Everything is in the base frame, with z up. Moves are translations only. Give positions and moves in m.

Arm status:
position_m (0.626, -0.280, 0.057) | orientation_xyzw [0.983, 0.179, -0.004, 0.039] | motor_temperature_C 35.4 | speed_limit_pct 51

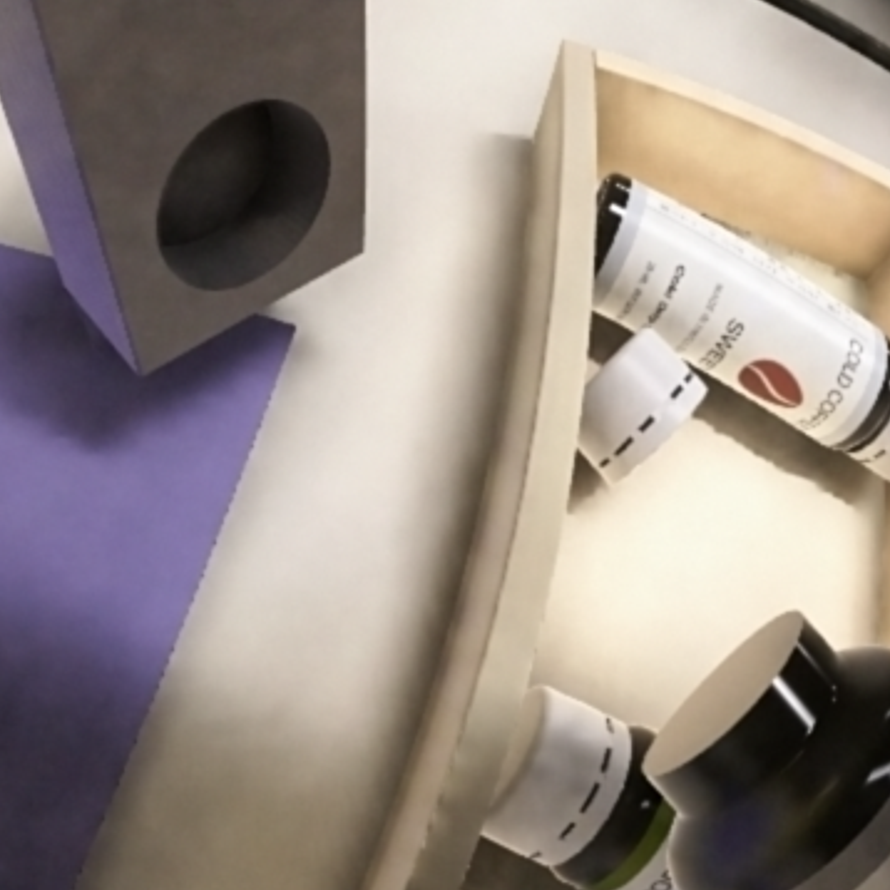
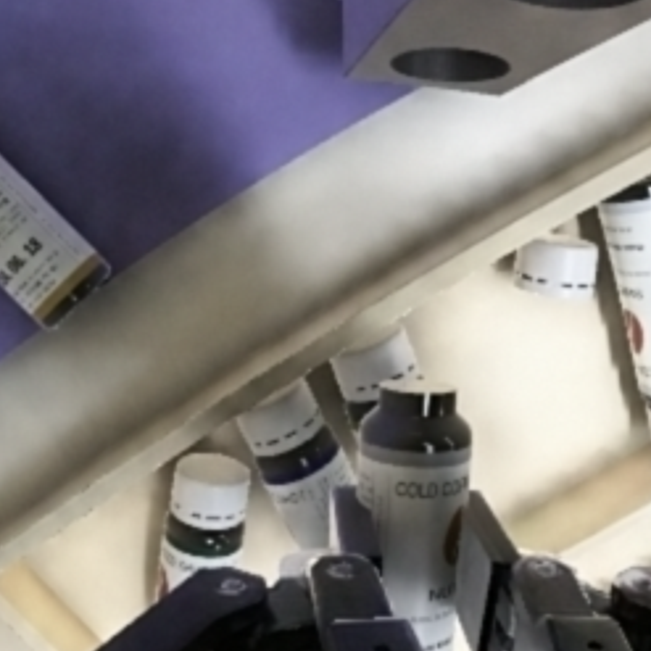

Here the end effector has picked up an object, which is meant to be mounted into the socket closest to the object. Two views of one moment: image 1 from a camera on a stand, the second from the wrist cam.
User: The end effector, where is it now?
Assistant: (0.626, -0.280, 0.057)

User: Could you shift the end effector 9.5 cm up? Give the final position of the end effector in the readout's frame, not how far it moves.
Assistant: (0.626, -0.280, 0.152)
